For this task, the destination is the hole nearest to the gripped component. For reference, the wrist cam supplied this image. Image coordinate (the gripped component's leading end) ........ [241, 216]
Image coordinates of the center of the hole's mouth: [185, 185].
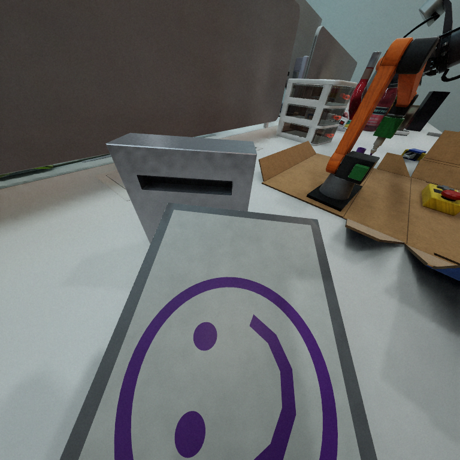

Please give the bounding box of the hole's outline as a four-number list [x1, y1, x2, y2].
[136, 174, 232, 195]
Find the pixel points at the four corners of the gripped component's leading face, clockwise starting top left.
[167, 201], [318, 218], [308, 229], [173, 214]
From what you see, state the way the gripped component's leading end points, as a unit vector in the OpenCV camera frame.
[0.10, -0.84, 0.53]
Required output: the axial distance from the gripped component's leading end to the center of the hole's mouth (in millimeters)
44.6 mm
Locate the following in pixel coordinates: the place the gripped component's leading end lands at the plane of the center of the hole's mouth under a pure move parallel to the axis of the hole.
[239, 172]
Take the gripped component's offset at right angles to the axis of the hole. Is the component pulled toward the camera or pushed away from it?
pulled
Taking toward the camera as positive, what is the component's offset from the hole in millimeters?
20.0 mm
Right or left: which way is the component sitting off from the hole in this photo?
right
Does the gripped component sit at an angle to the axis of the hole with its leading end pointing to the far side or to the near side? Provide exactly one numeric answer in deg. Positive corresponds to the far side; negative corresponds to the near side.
-15.4
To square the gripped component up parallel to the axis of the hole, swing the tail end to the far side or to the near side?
Near side
